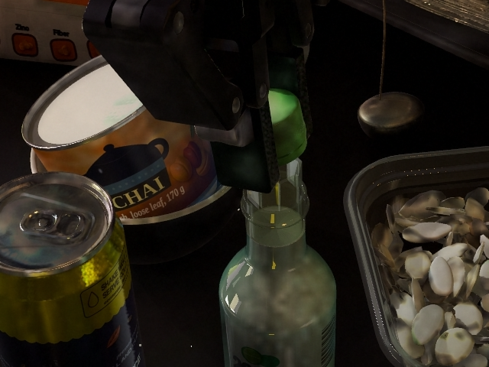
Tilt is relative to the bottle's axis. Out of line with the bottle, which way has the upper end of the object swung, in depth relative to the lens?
Away from the lens

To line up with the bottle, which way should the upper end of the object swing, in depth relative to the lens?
Toward the lens

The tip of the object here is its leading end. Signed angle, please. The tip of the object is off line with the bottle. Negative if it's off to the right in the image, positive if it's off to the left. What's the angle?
-9°
